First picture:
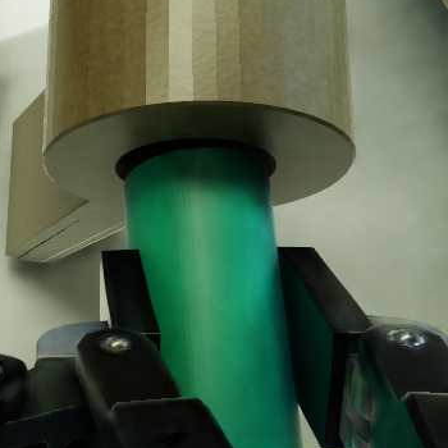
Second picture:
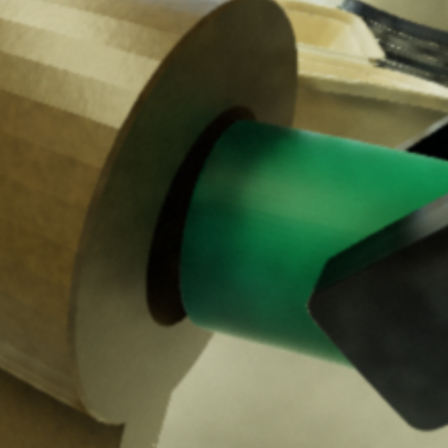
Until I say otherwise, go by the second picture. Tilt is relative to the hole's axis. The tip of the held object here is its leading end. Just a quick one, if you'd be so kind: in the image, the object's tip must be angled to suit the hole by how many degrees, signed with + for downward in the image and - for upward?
-7°
